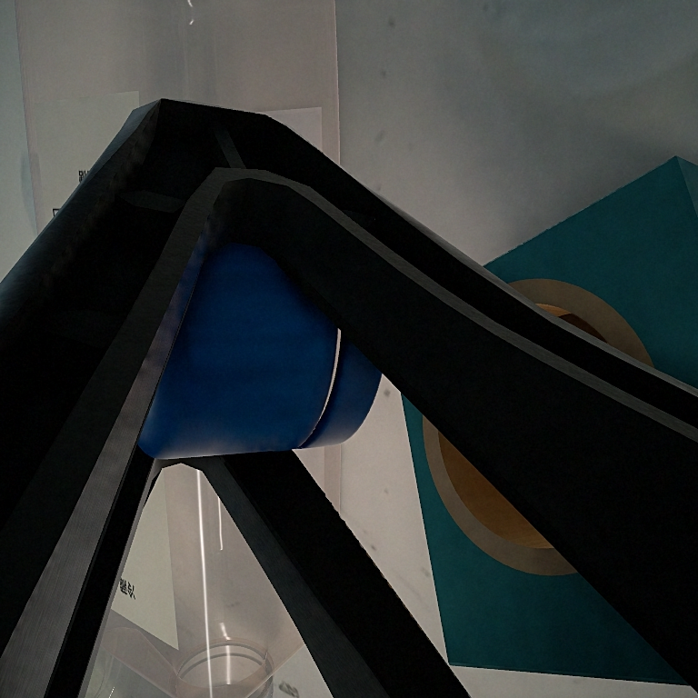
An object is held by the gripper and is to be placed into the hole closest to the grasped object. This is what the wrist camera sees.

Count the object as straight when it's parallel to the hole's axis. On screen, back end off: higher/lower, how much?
Lower, 4.5°

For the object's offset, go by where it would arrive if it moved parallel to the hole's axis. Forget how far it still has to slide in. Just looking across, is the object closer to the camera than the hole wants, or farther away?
farther away

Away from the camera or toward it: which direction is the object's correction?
Toward the camera.

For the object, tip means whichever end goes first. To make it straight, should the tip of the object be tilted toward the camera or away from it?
The tip should be tilted 9.8° away from the camera.

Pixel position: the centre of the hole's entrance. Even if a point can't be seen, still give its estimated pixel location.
(522, 423)

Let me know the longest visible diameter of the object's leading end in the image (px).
271 px

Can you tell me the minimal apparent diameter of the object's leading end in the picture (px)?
113 px

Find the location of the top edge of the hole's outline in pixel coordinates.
(527, 303)

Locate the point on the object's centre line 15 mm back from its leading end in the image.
(191, 310)

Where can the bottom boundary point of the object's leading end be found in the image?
(326, 444)

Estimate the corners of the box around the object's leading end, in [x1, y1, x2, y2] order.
[277, 174, 390, 445]

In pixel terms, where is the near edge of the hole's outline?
(638, 437)

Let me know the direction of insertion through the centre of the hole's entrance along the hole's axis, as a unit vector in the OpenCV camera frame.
[0.80, 0.06, 0.59]

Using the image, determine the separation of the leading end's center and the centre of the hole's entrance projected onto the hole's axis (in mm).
28.3 mm

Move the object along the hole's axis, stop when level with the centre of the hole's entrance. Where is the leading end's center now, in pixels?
(489, 329)

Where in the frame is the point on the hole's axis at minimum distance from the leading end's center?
(350, 426)

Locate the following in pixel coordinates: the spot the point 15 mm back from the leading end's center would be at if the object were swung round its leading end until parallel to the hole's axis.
(199, 297)
